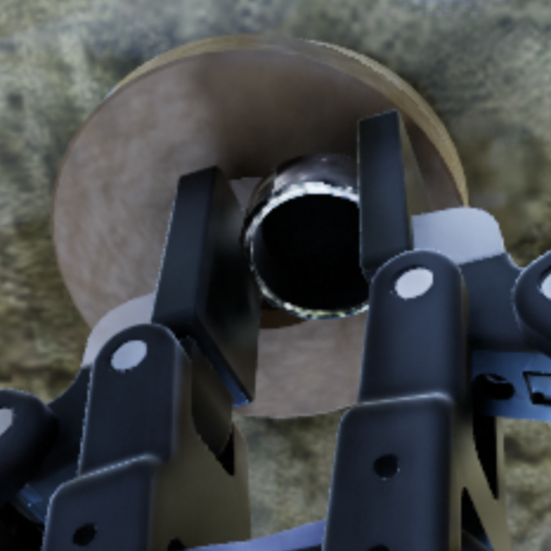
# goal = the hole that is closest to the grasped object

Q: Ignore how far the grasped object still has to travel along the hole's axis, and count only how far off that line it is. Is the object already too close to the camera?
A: Yes
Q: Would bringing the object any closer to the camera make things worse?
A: Yes
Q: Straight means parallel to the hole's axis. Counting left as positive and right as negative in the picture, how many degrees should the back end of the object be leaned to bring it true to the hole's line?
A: 2.7°
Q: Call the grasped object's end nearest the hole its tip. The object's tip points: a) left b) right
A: a
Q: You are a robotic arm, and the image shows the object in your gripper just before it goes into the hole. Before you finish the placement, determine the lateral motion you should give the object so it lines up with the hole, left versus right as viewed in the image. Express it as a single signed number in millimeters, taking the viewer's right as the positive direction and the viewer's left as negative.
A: -10.1 mm
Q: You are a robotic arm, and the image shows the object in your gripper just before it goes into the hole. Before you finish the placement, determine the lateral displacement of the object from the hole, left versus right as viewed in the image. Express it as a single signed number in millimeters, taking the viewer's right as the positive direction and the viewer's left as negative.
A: +10.1 mm
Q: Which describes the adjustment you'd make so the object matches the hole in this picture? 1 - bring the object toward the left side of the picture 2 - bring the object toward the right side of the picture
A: 1
